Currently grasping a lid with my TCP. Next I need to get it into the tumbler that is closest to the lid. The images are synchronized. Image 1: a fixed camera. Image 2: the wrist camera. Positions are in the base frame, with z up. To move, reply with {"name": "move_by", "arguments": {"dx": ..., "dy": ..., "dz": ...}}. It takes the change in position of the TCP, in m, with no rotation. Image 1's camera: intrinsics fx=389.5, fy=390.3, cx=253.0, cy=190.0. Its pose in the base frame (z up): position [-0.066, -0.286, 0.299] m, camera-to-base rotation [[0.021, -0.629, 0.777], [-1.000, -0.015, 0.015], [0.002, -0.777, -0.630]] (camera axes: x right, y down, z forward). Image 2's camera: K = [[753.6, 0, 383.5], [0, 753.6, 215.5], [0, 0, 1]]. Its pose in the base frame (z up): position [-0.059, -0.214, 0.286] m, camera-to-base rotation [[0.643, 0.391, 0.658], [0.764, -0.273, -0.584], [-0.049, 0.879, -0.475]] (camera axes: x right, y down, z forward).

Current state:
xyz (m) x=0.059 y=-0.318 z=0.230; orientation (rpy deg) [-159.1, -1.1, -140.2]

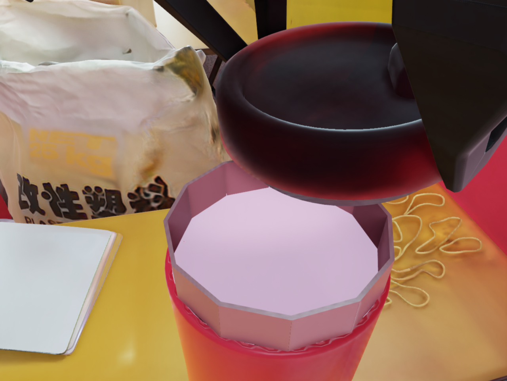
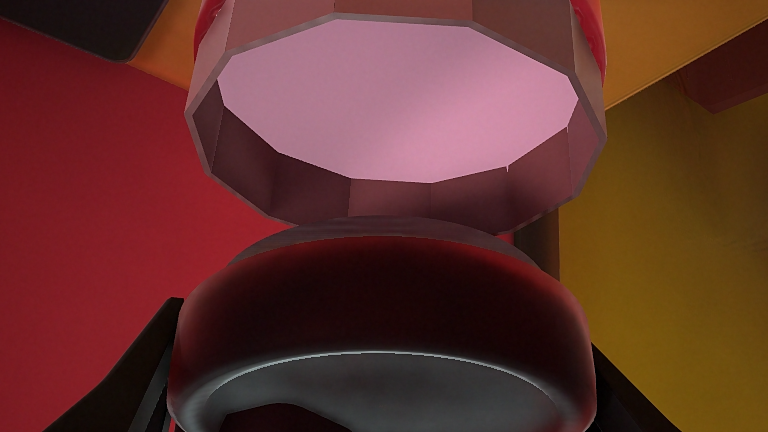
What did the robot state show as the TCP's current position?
x=0.059 y=-0.318 z=0.230
